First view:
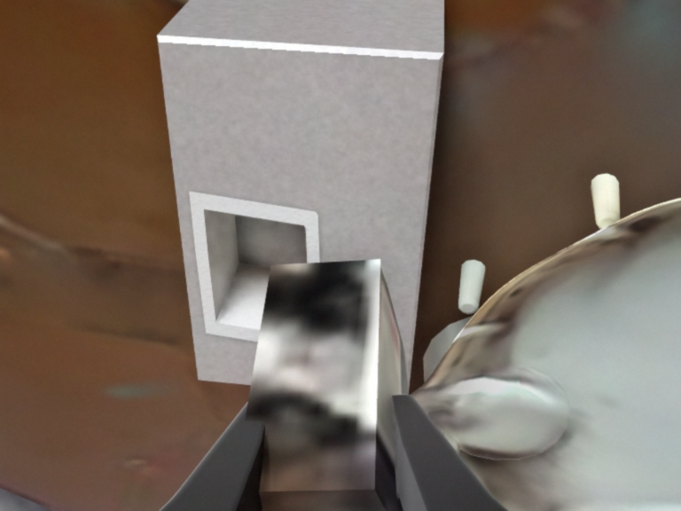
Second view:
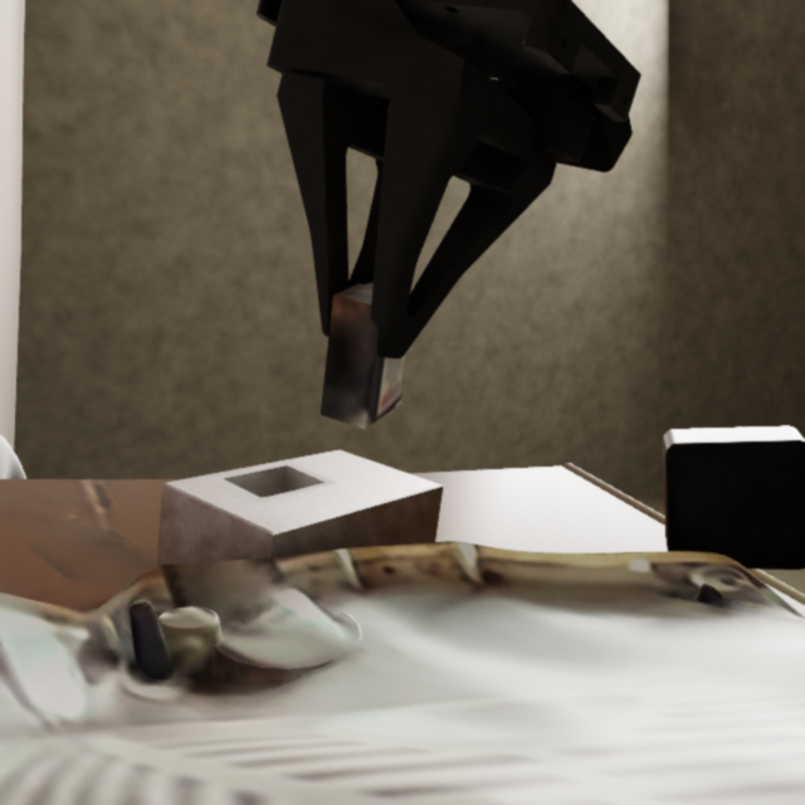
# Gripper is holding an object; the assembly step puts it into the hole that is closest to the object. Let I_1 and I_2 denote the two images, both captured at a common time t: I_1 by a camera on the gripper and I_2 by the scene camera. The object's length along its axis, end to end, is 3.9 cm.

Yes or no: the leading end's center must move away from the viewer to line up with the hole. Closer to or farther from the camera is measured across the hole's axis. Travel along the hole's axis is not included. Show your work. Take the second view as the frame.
The second view: leading end at (362, 408), hole at (275, 480)
The first view: leading end at (343, 314), hole at (258, 276)
Let g be the gap along the axis, d the offset away from the second view's camera, and s the offset to the right in the second view
s ≈ 26.2 mm
In the second view it looks 26.4 mm out along the axis: 0.95 g + 0.31 d - 0.02 s = 26.4
In the first view it looks 15.7 mm across the axis (right is positive): -0.86 d + 0.52 s = 15.7
Solving: g = 29.1 mm, d = -2.4 mm
Final answer: Yes
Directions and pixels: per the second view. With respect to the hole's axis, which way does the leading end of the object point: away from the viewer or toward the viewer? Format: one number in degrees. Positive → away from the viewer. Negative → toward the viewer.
11
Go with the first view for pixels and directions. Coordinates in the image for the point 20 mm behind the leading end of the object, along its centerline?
(338, 416)
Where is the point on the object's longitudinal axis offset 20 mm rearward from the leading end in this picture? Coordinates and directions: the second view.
(365, 351)
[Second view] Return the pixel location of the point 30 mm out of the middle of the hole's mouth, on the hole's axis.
(284, 395)
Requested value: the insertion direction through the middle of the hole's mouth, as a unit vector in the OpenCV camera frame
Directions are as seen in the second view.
[-0.13, 0.97, 0.20]
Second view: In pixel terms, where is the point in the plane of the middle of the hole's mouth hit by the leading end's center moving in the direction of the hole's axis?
(351, 490)
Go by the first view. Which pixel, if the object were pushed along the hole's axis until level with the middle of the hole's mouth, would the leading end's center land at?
(359, 223)
